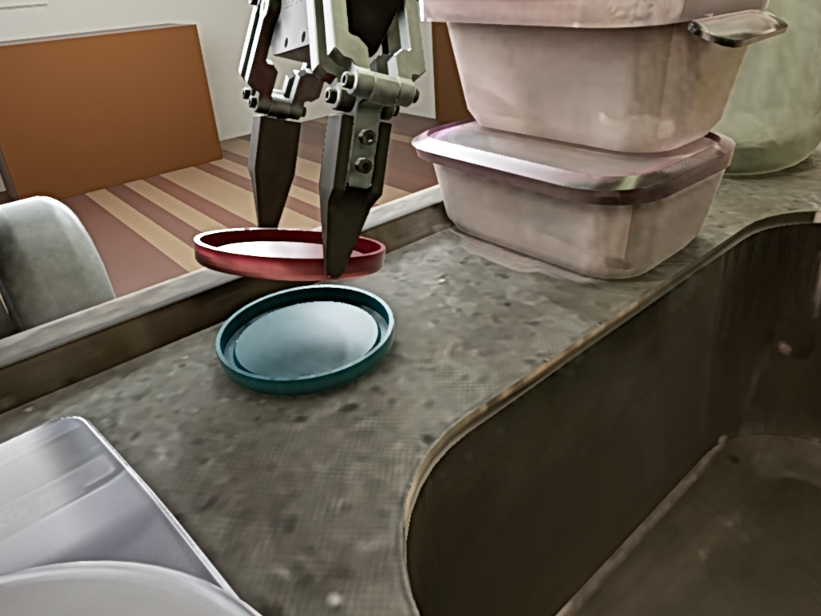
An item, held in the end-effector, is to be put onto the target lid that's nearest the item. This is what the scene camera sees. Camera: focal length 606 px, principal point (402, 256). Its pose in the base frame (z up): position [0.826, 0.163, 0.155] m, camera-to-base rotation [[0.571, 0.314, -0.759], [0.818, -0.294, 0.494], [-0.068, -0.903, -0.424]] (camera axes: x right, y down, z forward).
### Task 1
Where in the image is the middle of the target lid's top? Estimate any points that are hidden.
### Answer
(305, 326)

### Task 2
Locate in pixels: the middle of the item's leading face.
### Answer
(291, 261)

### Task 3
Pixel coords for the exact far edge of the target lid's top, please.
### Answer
(299, 286)

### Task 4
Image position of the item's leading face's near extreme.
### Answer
(299, 281)

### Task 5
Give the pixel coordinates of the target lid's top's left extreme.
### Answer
(214, 342)

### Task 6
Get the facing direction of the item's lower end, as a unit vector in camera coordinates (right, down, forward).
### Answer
[-0.07, 0.98, 0.16]

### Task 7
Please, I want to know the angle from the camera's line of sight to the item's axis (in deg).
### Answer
79

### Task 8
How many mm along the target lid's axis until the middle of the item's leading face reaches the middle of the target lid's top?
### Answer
33.5 mm

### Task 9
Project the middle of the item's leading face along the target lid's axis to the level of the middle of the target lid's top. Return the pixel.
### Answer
(302, 326)

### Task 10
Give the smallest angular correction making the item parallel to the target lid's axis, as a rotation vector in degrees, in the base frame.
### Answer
[15, 8, 0]

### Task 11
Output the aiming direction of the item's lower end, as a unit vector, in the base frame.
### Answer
[0.14, -0.27, -0.95]

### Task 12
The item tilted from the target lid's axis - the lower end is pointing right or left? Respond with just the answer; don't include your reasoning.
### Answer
left

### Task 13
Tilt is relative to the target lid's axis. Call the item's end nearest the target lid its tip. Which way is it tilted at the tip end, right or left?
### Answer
left

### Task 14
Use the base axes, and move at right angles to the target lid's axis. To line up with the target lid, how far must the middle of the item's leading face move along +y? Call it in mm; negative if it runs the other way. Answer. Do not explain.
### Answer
1.4

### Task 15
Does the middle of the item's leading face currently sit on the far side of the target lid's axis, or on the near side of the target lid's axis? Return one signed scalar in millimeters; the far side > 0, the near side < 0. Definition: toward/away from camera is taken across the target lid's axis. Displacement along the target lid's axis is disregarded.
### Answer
0.4

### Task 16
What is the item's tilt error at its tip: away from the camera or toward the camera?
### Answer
The tip is off by 14° toward the camera.

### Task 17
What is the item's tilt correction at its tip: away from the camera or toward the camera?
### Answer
The tip needs 14° away from the camera.
